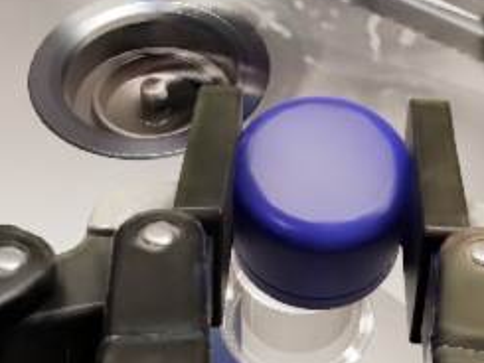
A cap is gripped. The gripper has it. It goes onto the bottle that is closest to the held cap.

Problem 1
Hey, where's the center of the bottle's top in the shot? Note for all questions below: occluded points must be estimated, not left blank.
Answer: [301, 251]
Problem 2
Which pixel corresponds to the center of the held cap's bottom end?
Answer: [315, 232]
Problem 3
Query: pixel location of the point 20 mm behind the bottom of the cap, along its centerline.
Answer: [321, 167]
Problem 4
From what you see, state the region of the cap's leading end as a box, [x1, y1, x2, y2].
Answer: [231, 162, 399, 310]
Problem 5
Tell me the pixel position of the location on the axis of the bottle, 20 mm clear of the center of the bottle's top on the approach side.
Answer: [304, 183]
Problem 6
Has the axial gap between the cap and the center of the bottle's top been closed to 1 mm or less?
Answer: no
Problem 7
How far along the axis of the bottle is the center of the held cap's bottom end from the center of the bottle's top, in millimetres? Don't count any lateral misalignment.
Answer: 6.6 mm
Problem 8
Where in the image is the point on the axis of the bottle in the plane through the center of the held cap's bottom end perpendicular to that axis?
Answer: [302, 230]
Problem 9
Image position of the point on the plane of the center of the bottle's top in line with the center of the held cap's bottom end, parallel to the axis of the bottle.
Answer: [314, 253]
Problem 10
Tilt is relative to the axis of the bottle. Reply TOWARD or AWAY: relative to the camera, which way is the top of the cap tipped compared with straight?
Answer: TOWARD
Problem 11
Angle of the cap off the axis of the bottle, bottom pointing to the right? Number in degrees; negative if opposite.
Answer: -1
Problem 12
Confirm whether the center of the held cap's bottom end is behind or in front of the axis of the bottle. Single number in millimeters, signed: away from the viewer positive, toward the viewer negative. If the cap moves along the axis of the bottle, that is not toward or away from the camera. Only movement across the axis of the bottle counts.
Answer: -0.2
